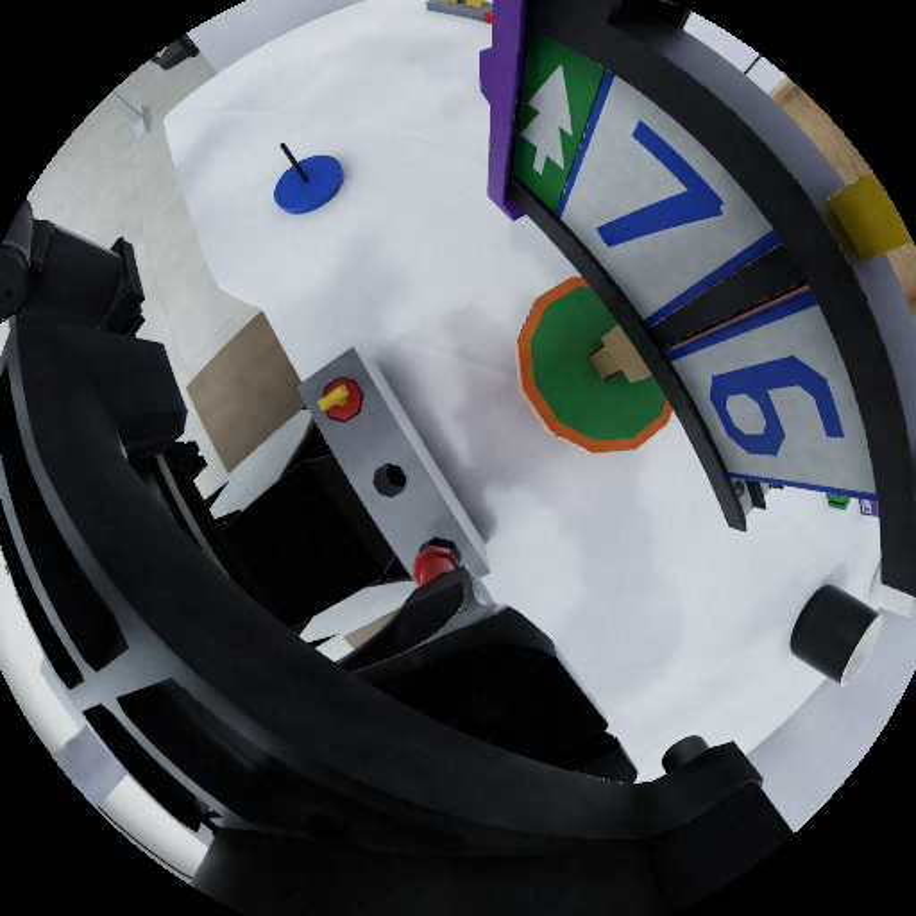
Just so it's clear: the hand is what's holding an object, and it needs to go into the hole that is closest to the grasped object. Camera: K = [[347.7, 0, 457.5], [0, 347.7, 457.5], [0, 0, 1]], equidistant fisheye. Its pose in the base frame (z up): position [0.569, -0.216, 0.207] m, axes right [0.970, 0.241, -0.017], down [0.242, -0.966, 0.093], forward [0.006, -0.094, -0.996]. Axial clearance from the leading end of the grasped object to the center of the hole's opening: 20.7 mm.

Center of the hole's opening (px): (439, 558)
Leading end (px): (434, 567)
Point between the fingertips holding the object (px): (456, 599)
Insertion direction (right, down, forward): [0.02, -0.09, 1.00]
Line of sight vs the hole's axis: 22°
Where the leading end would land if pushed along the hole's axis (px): (438, 550)
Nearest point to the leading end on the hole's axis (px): (436, 575)
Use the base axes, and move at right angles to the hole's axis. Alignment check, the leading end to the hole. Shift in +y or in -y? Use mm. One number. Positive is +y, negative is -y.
-4.1
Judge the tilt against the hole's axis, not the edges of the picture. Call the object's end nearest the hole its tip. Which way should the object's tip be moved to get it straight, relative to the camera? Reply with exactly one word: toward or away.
toward
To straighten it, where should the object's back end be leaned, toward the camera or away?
It should be leaned away from the camera.
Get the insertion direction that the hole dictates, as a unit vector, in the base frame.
[0.00, 0.00, -1.00]
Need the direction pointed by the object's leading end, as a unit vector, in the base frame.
[-0.16, -0.16, -0.97]
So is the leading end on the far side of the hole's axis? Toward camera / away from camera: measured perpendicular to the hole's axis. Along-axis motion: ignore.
No
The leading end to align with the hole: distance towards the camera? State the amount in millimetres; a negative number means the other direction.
-4.1
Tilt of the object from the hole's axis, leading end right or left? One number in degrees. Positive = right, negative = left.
-10
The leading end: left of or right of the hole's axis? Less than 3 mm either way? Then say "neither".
neither
